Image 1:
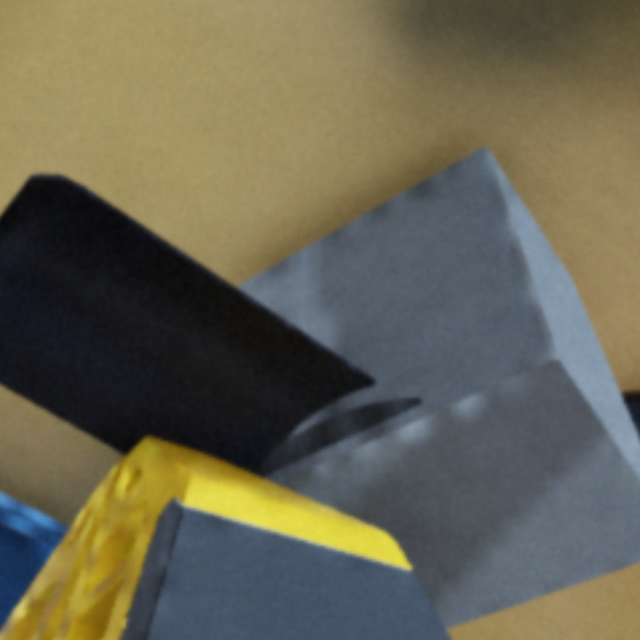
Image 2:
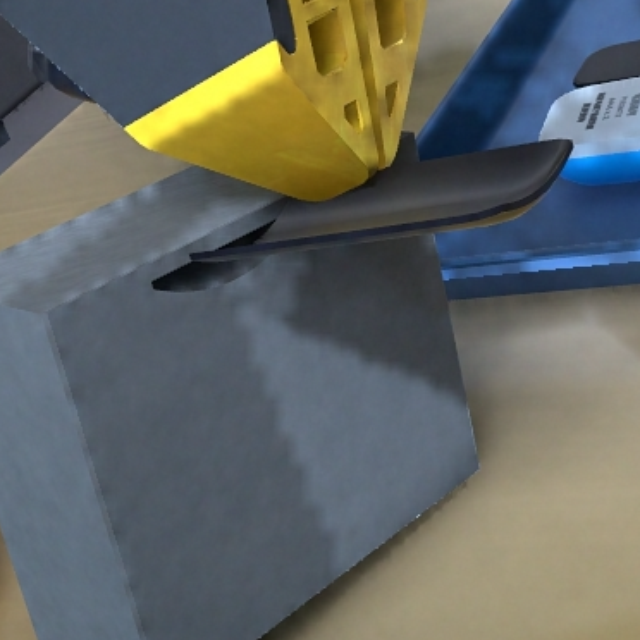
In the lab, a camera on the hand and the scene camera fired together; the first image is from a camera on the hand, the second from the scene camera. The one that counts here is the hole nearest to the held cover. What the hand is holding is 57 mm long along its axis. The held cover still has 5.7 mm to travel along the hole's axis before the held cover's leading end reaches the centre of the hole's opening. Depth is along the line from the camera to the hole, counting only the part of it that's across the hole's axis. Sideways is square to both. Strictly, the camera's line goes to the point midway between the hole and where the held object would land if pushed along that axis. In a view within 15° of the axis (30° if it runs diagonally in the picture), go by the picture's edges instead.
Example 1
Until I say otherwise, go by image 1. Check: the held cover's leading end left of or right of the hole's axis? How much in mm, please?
3.5 mm left
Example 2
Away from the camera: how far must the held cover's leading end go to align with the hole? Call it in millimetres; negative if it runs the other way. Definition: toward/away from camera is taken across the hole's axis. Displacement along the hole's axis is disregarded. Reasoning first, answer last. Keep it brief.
Image 1: leading end at (296, 437), hole at (322, 434)
Image 2: leading end at (250, 232), hole at (234, 260)
Let g be the gap along the axis, d the offset away from image 1's camera, and s the offset to the right in image 1
s ≈ -3.5 mm
In image 1 it looks 2.4 mm out along the axis: 0.85 g + 0.53 d + 0.01 s = 2.4
In image 2 it looks -5.4 mm across the axis (down is positive): 0.54 d + 0.84 s = -5.4
Solving: g = 5.7 mm, d = -4.6 mm
=> 4.6
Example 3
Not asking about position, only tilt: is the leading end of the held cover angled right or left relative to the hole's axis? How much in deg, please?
17° right
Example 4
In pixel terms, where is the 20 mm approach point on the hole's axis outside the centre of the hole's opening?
(251, 349)
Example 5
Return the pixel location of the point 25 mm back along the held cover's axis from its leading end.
(166, 359)
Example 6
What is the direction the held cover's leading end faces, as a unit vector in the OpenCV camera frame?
[0.79, 0.55, 0.28]
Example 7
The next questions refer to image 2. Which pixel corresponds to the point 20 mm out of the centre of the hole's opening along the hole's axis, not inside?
(309, 270)
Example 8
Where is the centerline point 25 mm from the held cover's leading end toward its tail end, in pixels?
(369, 213)
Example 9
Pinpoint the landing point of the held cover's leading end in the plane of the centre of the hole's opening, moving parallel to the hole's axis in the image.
(230, 229)
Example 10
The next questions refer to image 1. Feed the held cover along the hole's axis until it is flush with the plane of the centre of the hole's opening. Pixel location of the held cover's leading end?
(316, 461)
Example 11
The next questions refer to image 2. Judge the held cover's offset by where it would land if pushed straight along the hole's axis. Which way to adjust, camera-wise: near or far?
Far.
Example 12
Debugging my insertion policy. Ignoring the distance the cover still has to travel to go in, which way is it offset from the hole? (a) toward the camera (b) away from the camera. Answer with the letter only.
a
